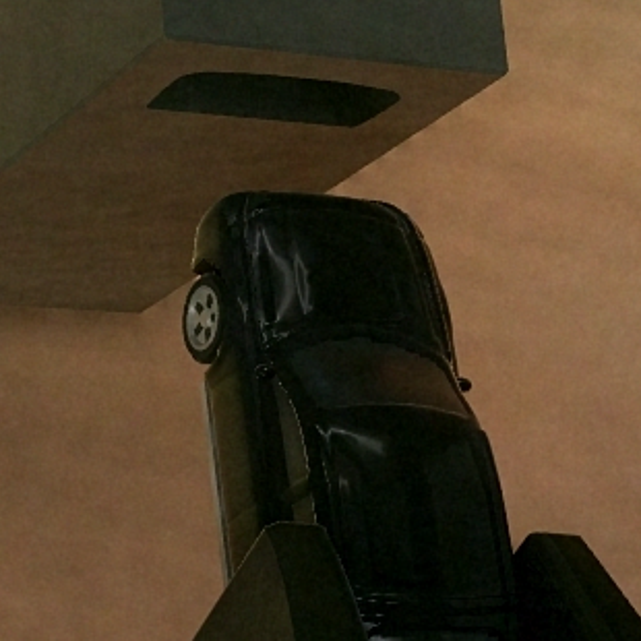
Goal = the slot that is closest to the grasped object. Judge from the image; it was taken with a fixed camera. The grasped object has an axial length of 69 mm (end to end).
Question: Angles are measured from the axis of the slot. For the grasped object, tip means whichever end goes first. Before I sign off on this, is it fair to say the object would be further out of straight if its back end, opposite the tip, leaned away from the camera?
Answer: No
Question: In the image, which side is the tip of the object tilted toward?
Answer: Left
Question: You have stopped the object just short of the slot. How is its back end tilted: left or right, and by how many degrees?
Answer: Right, 3°
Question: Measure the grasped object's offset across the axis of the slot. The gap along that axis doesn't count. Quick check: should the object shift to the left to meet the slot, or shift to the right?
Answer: It should shift to the left.
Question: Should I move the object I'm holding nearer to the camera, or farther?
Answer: I should move it farther.
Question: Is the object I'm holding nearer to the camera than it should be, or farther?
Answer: It's nearer than it should be.
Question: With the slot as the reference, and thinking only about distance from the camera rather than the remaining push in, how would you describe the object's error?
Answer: Closer to the camera than the target
